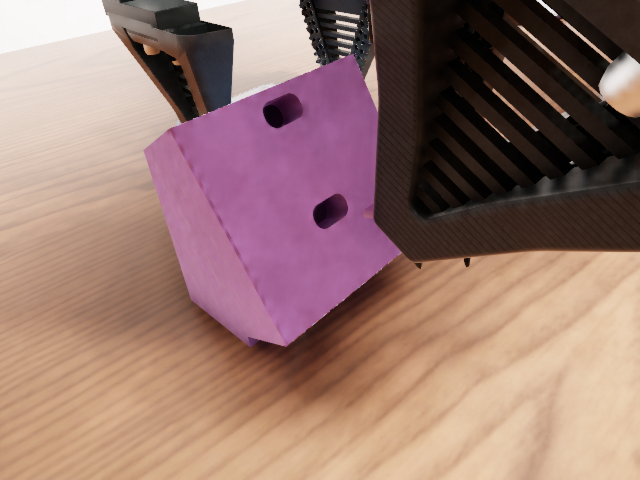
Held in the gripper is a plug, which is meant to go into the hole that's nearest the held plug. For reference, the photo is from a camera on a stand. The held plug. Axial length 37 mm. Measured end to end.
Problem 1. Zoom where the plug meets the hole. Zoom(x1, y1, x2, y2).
zoom(300, 170, 410, 280)
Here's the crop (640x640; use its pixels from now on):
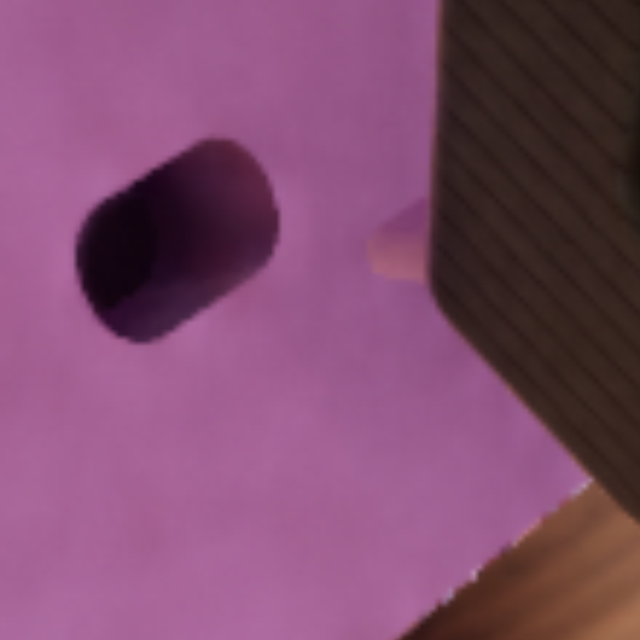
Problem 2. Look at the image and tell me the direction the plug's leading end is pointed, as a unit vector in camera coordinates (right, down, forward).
[-0.66, -0.17, 0.73]
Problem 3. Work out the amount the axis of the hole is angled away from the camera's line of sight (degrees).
37 deg
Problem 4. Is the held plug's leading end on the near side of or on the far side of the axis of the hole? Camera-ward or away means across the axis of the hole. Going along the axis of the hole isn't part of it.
Far side
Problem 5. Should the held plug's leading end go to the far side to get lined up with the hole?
No
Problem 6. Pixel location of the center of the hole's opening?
[180, 239]
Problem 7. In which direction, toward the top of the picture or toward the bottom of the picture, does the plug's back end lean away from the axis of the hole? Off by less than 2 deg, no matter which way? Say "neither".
Down
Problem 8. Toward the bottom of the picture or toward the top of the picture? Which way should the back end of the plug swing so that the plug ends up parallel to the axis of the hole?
Up
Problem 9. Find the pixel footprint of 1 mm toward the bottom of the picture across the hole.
20.2
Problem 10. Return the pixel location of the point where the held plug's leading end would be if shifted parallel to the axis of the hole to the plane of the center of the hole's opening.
[223, 253]
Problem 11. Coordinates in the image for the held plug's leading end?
[424, 219]
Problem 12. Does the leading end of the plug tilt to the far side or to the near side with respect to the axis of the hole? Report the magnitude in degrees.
Near side, 5 deg
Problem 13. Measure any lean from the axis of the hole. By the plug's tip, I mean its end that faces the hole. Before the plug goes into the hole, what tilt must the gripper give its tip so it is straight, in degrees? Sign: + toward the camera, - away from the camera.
-5°
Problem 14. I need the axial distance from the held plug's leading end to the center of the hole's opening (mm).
15 mm
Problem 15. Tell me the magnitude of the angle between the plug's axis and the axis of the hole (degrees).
15 deg
